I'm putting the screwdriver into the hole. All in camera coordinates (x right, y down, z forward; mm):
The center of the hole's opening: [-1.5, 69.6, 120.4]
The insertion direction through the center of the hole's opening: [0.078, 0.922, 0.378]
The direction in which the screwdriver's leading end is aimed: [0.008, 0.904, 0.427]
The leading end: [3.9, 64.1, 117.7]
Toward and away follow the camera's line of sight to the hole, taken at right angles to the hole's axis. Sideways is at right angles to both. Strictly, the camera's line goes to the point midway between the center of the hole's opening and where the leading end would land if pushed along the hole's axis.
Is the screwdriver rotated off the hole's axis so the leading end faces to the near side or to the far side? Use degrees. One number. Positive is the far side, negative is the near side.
3.3

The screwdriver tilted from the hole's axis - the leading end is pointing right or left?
left

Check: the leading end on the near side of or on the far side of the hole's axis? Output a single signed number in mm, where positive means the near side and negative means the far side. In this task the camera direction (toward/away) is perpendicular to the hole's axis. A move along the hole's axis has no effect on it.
0.9

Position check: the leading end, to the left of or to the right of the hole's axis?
right
